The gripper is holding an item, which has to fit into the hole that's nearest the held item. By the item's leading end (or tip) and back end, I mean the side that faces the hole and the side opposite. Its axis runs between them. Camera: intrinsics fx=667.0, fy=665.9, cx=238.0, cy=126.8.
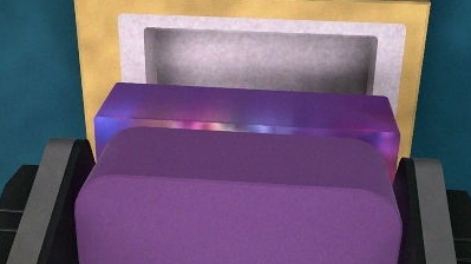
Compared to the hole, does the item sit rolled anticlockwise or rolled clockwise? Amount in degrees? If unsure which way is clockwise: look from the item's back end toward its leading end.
Clockwise, 1°
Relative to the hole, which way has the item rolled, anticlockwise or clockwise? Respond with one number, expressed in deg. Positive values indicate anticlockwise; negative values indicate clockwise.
-1
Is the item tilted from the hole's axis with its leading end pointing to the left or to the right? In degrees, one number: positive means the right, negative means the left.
-1
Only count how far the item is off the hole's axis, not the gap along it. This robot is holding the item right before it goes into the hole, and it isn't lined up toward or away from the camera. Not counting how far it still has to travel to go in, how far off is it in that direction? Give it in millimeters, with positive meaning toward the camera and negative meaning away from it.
-3 mm
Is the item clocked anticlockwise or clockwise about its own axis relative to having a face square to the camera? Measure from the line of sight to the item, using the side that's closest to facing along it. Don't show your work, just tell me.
Anticlockwise
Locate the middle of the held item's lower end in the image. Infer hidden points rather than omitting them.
[247, 151]
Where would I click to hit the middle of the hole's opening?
[257, 87]
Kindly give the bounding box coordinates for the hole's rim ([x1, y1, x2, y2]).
[143, 27, 378, 145]
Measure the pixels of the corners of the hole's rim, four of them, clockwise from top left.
[143, 27], [378, 36], [367, 145], [148, 134]
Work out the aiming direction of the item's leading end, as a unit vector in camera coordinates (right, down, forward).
[0.07, -0.42, 0.91]
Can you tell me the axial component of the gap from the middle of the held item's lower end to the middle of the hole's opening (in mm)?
33 mm
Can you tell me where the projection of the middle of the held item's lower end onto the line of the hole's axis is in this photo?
[248, 140]
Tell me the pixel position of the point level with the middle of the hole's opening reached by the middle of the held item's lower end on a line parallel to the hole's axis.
[257, 97]
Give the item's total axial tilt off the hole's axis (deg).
1°
